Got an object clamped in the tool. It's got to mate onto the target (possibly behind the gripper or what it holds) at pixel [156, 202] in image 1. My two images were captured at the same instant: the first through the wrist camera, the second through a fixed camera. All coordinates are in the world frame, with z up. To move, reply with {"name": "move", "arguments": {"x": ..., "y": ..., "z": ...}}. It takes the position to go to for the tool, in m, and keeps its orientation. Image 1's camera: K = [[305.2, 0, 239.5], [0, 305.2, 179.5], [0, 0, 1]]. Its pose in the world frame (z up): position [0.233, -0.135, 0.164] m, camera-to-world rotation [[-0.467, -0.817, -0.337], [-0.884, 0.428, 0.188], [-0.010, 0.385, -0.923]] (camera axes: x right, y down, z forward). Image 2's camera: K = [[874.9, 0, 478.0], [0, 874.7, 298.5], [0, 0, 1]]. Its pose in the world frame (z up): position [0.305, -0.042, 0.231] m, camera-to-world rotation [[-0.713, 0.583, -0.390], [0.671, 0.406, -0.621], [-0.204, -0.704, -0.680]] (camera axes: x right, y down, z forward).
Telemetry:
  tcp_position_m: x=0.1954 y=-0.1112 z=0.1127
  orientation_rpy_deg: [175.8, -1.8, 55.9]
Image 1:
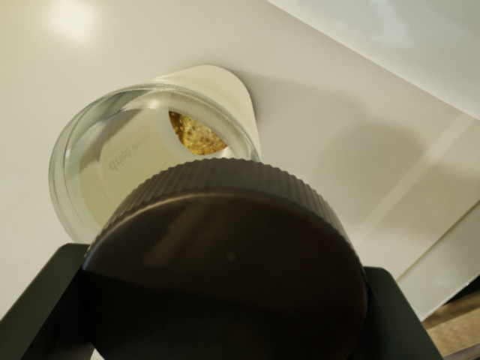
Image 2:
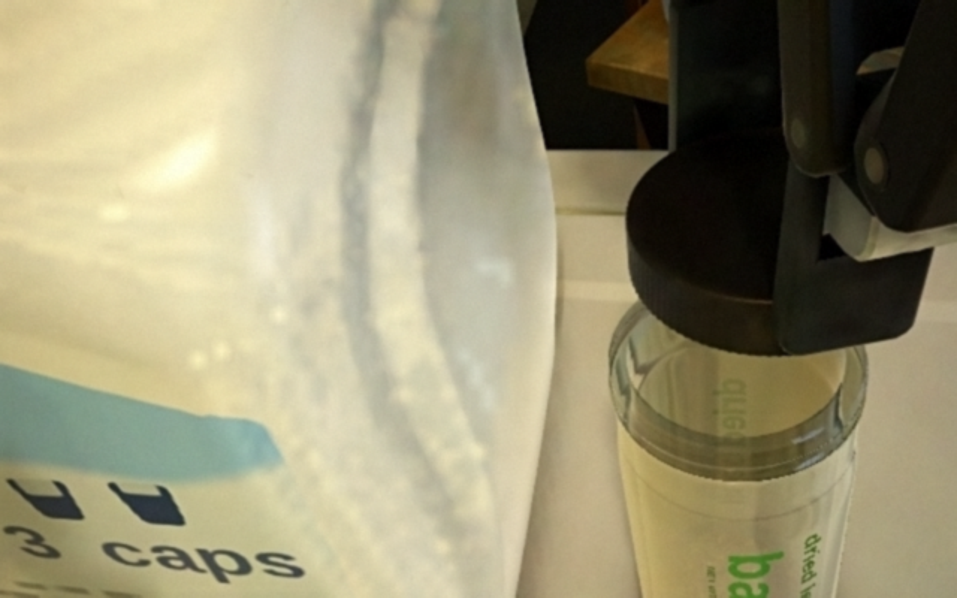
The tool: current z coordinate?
0.1127
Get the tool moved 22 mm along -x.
{"name": "move", "arguments": {"x": 0.1734, "y": -0.1112, "z": 0.1127}}
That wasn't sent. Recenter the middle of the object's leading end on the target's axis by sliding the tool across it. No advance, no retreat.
{"name": "move", "arguments": {"x": 0.2145, "y": -0.1048, "z": 0.1127}}
